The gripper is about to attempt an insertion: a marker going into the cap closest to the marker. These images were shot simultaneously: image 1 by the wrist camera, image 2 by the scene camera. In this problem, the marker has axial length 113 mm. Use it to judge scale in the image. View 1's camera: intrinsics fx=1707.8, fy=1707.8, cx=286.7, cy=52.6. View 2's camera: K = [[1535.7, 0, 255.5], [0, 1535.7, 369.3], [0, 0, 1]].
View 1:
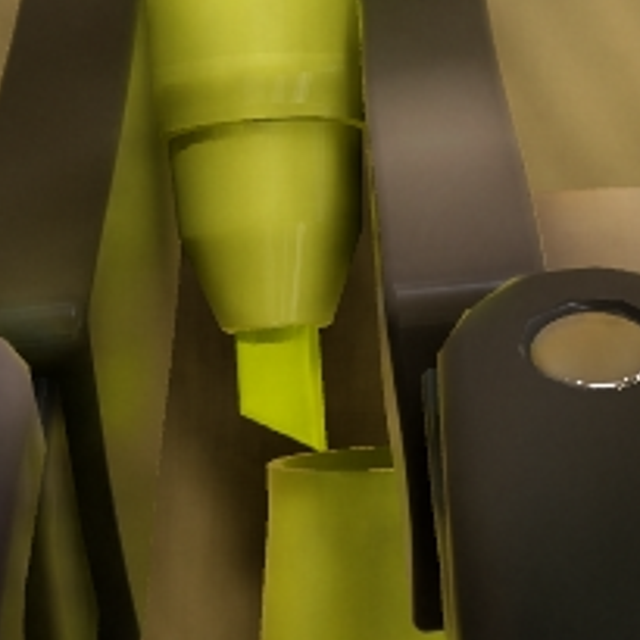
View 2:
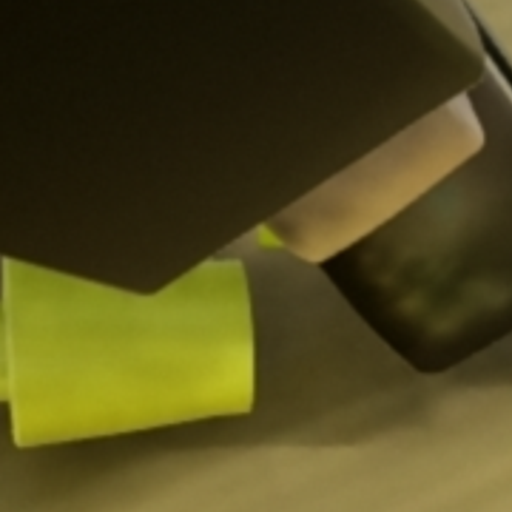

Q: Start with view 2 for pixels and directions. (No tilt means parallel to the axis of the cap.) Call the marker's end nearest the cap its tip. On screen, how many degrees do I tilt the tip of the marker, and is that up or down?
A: 3°, down
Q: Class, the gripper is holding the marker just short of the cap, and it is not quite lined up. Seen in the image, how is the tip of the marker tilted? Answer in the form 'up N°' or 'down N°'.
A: up 3°
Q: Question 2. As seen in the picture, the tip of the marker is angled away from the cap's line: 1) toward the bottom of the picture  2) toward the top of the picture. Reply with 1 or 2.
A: 2
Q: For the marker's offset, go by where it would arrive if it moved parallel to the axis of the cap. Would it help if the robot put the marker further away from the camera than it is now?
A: Yes
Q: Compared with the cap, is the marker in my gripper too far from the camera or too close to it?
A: It's too close to the camera.
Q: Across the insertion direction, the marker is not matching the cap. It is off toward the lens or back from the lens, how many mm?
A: Toward the lens, 2.6 mm.
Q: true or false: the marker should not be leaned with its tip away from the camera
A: false
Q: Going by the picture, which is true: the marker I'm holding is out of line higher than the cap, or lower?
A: higher
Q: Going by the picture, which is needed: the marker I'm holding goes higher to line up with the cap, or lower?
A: lower
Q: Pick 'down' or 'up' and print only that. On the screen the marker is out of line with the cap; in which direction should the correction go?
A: down
